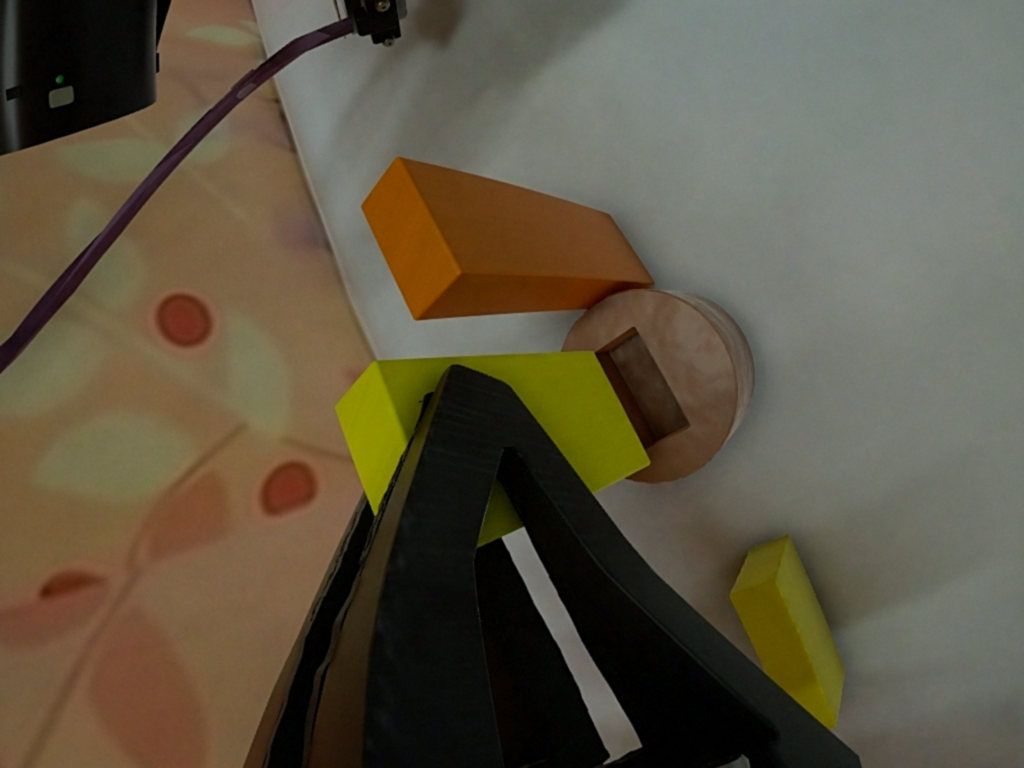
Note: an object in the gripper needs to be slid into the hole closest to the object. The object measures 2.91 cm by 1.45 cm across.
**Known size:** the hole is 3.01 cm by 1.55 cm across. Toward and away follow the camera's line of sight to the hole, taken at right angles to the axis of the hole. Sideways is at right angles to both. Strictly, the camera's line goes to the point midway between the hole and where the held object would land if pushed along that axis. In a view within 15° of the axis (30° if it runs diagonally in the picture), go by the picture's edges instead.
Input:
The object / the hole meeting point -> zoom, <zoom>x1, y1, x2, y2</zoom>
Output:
<zoom>350, 220, 780, 650</zoom>
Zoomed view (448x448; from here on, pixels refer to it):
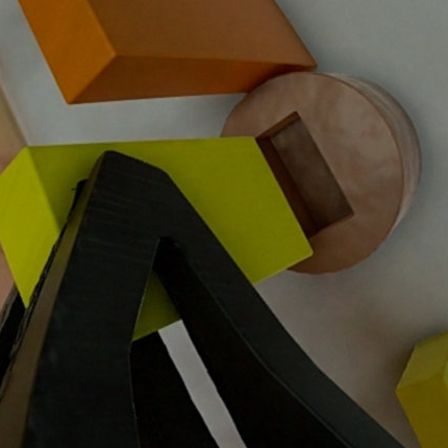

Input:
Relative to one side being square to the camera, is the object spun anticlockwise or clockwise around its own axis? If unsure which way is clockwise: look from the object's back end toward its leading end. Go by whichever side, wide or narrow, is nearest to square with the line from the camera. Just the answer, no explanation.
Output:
anticlockwise

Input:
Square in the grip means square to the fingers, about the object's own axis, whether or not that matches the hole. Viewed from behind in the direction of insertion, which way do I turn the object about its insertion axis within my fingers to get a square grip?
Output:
Anticlockwise

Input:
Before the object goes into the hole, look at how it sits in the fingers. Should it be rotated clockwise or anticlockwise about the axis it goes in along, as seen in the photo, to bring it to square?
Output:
It should be rotated anticlockwise.

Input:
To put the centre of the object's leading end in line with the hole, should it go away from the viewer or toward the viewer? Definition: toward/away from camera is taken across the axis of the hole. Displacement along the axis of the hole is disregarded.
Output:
toward

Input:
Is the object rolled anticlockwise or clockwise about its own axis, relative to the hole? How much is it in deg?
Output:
1° anticlockwise
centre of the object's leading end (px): (259, 208)
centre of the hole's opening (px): (301, 176)
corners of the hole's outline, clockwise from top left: (251, 140), (296, 109), (355, 215), (306, 240)
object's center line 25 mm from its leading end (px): (191, 226)
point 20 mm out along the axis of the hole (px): (267, 191)
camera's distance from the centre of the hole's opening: 13.1 cm
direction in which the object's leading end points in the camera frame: [0.64, -0.07, 0.76]

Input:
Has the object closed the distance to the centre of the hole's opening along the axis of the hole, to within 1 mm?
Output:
no
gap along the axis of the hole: 20.6 mm
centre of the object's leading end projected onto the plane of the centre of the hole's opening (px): (295, 190)
